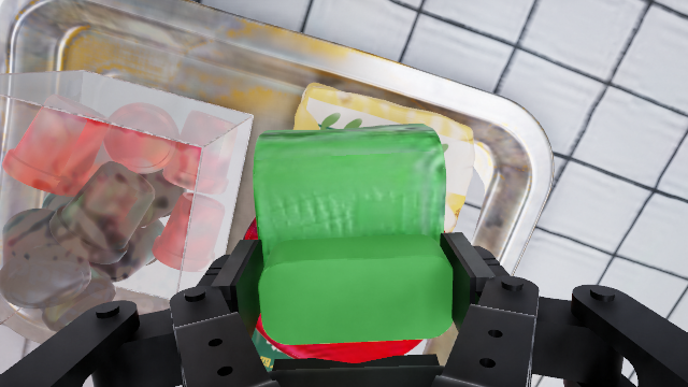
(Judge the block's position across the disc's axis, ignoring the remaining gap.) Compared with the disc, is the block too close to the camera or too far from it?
Too close
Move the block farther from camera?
Yes
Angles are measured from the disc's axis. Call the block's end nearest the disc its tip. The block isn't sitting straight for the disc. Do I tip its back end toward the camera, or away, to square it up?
Away
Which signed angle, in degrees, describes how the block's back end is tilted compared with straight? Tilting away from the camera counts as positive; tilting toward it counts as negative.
-2°
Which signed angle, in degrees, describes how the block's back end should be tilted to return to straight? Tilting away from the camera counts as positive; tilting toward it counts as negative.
+2°
